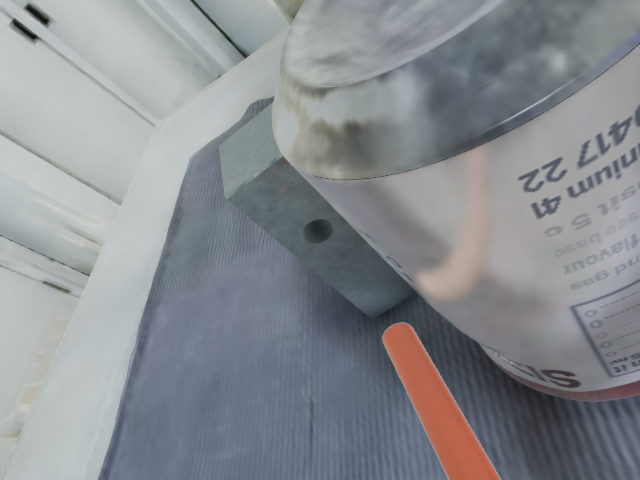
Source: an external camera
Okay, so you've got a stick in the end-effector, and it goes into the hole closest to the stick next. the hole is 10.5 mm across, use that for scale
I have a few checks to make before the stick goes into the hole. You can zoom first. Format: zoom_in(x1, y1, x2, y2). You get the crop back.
zoom_in(230, 180, 530, 480)
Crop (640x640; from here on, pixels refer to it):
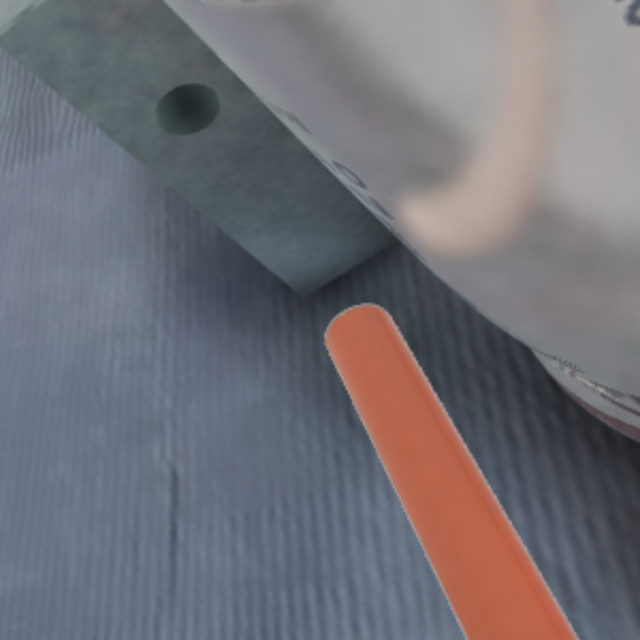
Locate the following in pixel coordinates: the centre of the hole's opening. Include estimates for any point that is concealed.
(187, 110)
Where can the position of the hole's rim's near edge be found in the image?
(177, 87)
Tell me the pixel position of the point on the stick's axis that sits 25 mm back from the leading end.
(459, 522)
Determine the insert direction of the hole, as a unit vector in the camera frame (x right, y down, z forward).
[-0.23, -0.66, 0.72]
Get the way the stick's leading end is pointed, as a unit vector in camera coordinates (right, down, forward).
[-0.22, -0.53, 0.82]
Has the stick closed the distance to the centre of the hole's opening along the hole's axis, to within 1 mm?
No
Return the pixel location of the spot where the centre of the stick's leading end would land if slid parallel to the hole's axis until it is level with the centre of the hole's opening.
(243, 75)
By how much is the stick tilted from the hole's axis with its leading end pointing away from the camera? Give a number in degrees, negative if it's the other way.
9
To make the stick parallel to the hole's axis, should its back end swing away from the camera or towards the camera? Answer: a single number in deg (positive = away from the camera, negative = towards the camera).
9
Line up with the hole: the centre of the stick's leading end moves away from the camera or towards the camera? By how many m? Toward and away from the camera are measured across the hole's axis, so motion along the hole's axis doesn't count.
Away, 0.002 m
